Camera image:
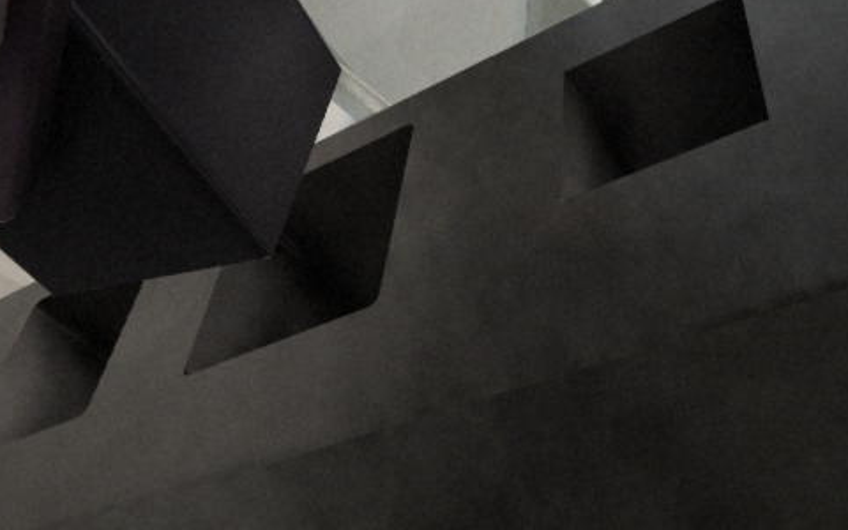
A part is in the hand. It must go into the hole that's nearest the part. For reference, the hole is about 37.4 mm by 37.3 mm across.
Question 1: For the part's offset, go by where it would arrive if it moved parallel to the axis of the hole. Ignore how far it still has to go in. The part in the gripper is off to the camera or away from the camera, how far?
To the camera, 11.6 mm.

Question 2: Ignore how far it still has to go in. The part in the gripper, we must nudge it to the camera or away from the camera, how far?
Away from the camera, 11.6 mm.

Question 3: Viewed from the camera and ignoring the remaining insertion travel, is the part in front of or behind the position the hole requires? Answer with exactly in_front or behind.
in_front

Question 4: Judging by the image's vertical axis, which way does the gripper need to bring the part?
Up

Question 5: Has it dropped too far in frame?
Yes

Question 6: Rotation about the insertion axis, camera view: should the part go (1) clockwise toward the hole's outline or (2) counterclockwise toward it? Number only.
2

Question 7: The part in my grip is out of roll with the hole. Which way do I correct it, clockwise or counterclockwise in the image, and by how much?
Counterclockwise, by 4°.

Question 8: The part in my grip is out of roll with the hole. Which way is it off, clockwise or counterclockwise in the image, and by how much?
Clockwise, by 4°.

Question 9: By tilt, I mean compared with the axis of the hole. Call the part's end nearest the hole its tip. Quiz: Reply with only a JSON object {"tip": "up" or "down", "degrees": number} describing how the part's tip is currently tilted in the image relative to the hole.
{"tip": "down", "degrees": 7}

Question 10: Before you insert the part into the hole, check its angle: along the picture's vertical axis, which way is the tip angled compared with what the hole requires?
Down

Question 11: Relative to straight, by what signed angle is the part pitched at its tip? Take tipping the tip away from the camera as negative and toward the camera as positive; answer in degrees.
-8°

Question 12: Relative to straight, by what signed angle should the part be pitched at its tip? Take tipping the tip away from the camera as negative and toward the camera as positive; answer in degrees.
+8°

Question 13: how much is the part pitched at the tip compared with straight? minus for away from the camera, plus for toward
-8°
